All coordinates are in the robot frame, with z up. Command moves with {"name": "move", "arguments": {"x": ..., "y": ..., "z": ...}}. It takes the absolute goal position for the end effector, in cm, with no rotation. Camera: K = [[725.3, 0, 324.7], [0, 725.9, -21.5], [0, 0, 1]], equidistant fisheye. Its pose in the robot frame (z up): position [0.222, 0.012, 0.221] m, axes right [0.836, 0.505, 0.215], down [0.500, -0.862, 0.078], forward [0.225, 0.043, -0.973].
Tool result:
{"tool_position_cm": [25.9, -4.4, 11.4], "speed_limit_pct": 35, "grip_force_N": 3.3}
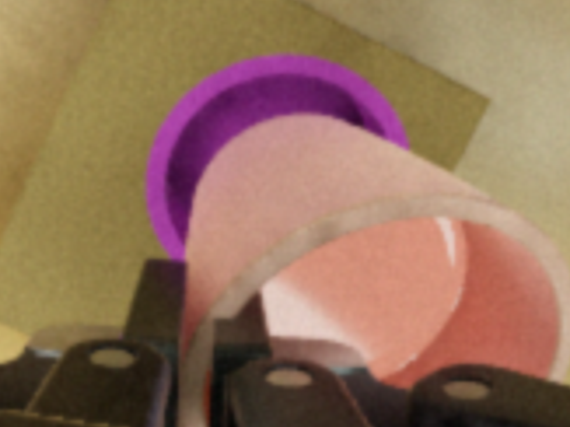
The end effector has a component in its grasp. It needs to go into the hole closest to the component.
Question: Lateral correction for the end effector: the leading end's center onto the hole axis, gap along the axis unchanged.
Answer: {"name": "move", "arguments": {"x": 25.9, "y": -4.5, "z": 11.4}}

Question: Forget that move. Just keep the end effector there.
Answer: {"name": "move", "arguments": {"x": 25.9, "y": -4.4, "z": 11.4}}
